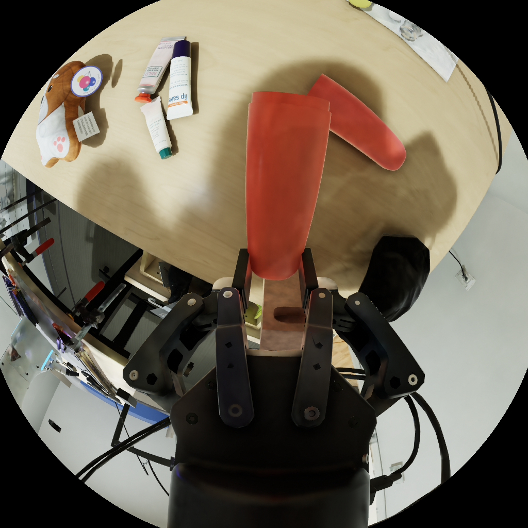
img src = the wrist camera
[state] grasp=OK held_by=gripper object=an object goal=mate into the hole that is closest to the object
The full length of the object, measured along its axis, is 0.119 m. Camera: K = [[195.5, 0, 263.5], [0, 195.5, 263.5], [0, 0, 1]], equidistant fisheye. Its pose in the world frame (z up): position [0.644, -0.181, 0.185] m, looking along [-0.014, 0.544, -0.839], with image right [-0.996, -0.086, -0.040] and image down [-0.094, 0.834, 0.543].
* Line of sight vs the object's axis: 50°

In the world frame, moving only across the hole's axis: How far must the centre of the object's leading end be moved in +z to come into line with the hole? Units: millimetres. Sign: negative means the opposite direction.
11

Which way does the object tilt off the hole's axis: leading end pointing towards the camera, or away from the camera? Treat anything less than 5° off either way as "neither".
neither

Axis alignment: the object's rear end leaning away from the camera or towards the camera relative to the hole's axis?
Towards
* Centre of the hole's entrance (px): (295, 314)
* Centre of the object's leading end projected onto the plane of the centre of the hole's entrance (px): (268, 303)

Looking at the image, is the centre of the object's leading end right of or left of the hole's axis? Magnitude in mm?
Left, 23 mm

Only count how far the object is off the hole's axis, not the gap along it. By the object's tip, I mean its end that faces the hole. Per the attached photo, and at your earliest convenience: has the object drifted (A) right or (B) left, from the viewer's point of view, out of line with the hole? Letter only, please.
B
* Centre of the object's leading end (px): (272, 276)

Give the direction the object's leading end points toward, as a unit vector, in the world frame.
[-0.02, 1.00, -0.07]
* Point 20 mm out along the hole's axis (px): (300, 296)

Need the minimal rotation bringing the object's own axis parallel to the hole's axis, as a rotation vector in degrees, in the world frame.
[4, 0, -1]

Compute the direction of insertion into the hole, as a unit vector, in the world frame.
[0.00, 1.00, 0.00]
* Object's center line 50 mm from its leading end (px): (279, 213)

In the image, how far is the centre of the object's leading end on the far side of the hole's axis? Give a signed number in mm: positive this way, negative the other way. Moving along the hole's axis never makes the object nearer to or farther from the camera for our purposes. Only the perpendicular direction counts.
7

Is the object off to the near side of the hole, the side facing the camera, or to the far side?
far
